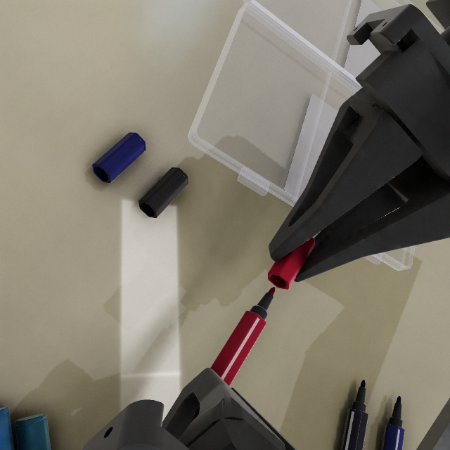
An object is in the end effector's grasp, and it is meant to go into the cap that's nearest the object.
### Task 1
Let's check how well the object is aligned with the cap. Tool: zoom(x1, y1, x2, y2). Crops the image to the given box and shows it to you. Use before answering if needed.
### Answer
zoom(200, 260, 300, 360)
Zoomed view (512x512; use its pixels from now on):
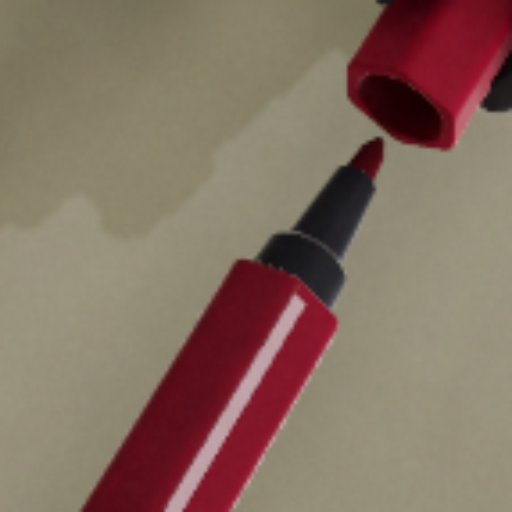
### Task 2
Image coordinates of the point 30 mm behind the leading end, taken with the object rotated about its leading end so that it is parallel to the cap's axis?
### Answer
(203,422)
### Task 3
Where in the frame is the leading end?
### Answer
(381,137)
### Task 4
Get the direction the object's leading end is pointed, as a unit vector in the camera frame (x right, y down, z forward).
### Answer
[0.51, -0.69, 0.51]
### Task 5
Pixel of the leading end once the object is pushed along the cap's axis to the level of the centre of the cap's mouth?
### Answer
(395,116)
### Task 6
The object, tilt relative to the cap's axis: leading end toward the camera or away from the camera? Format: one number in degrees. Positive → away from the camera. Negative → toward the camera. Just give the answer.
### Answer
1
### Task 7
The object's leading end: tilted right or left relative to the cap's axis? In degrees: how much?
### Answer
left, 1 deg
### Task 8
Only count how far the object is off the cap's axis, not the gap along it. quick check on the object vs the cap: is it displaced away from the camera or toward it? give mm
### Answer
away from the camera, 1.7 mm
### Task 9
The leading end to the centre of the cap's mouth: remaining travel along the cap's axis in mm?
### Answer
2.4 mm
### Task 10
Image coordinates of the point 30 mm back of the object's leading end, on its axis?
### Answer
(209,423)
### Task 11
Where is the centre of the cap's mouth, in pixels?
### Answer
(399,108)
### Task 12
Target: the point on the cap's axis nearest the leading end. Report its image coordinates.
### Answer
(385,129)
